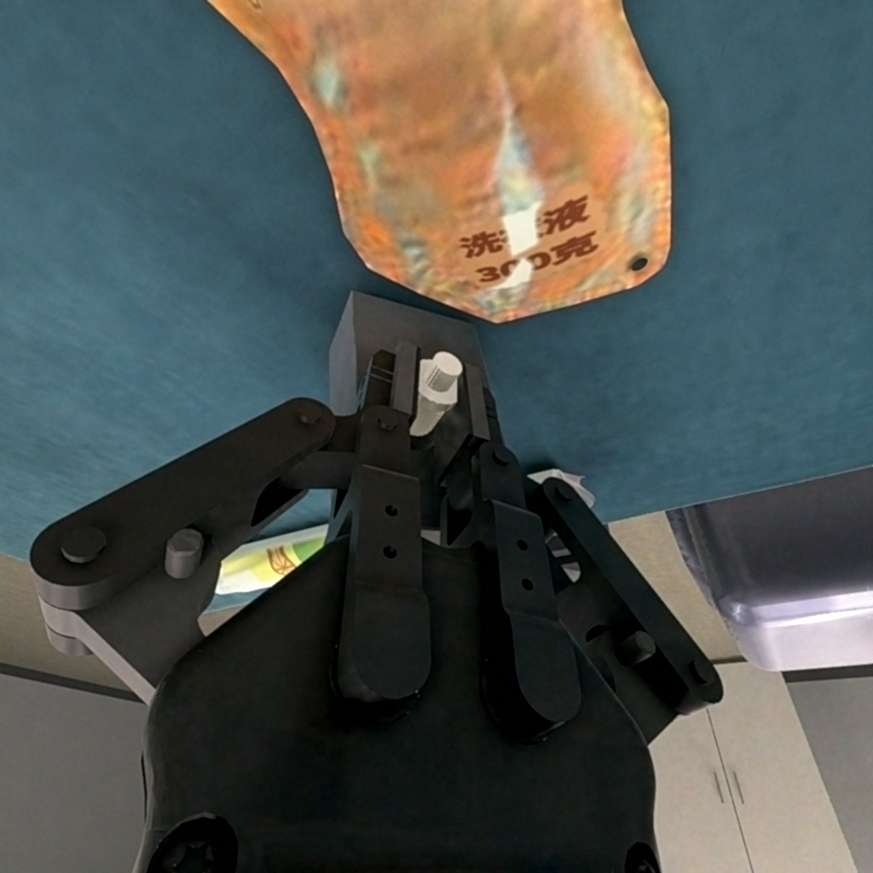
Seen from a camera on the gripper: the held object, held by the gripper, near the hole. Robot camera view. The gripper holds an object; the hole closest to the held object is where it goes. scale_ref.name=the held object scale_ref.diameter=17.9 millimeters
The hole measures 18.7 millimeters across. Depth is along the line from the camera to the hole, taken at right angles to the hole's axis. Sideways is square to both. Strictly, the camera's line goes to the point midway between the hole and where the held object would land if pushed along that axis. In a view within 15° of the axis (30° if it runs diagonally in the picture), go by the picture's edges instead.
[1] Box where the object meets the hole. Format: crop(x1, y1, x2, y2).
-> crop(330, 300, 490, 460)
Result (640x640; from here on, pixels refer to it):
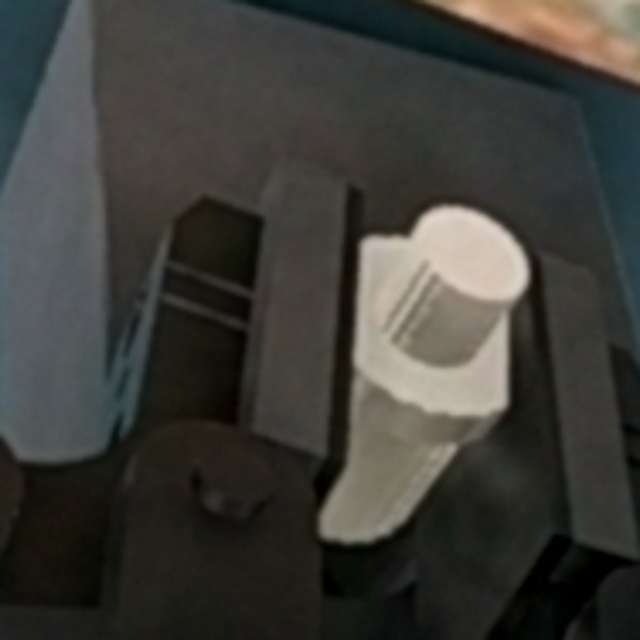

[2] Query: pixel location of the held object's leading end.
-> (328, 473)

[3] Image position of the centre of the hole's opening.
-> (330, 507)

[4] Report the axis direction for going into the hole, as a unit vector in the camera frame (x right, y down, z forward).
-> [-0.42, 0.56, 0.71]

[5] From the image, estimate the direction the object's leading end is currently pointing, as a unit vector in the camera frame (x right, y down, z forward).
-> [-0.42, 0.56, 0.72]

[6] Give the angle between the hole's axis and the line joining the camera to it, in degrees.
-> 43.9

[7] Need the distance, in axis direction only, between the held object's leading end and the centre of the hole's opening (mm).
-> 3.2

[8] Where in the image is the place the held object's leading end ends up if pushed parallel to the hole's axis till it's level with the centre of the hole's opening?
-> (314, 495)

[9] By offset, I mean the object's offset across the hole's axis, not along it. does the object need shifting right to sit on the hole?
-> yes
